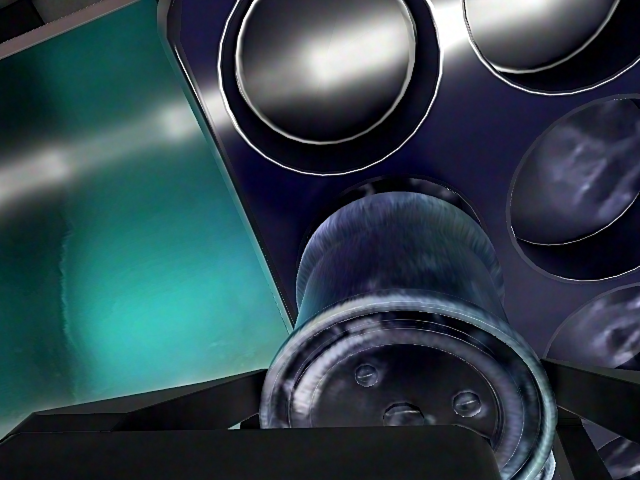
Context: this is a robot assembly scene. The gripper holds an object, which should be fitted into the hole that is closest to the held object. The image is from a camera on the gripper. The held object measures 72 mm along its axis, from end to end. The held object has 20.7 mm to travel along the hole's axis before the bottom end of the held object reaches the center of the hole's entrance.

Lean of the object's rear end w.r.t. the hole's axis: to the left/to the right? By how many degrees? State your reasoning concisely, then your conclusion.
Leading end at (397, 282)
50 mm back along its center line: (401, 371)
If it were straight, that would be at (426, 368)
The difference has a component of 24.5 px to the left
At about 3.61 px/mm, that's 24.5 / 3.61 = 6.8 mm
Its rear end leans asin(6.8 / 50) = 8° that way, so its leading end points to the right
Final answer: Left, 8 degrees
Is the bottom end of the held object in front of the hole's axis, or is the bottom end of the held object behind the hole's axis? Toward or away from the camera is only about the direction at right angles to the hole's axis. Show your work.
Leading end at (397, 282), hole at (393, 265)
Gap along the axis ≈ 20.7 mm
Pushed straight in, it lands at (389, 257)
Its miss has a component of 8.8 px toward the viewer
Scale that way ≈ 2.26 px/mm
Offset = 8.8 / 2.26 = 3.9 mm
Final answer: In front
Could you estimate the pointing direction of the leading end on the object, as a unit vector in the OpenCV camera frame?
[0.10, -0.43, 0.90]
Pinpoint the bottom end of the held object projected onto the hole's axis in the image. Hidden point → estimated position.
(402, 290)
